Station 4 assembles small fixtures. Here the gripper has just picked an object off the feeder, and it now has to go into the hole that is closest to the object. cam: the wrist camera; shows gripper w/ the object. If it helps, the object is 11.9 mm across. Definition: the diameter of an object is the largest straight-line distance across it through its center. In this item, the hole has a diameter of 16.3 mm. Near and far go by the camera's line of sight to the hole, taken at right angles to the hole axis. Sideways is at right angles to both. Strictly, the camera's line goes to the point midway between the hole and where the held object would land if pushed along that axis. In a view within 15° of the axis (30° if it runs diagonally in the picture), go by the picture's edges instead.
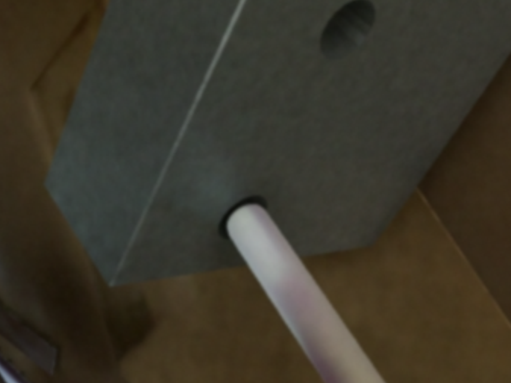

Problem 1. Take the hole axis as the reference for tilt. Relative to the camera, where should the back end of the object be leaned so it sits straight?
Away from the camera

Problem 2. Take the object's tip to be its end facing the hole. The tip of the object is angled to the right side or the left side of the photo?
It is angled to the right side.

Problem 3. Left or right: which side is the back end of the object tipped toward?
Left

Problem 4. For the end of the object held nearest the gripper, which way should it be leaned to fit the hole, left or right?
right

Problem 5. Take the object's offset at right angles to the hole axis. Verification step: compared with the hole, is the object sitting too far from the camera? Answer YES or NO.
NO

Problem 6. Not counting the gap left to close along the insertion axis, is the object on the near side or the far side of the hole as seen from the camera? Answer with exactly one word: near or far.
near

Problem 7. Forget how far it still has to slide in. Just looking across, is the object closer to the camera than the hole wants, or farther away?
closer
